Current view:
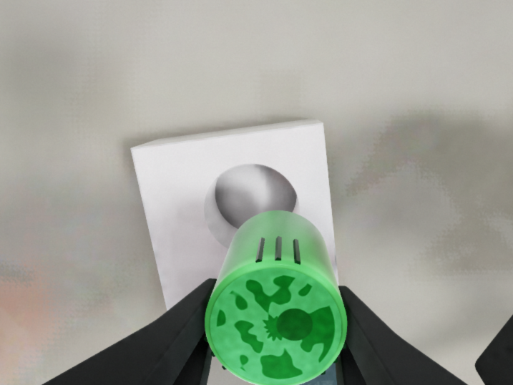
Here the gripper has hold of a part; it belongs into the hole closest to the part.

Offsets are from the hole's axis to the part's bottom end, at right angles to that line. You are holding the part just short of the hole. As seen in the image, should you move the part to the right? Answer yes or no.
No

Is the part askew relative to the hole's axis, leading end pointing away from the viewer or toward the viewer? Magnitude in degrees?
0 degrees

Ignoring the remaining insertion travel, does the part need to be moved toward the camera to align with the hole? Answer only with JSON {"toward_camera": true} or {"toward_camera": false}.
{"toward_camera": true}
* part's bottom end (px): (278, 257)
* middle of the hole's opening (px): (251, 211)
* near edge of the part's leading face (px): (284, 210)
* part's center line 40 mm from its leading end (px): (275, 317)
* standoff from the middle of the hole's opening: 19 mm
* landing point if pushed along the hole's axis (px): (278, 238)
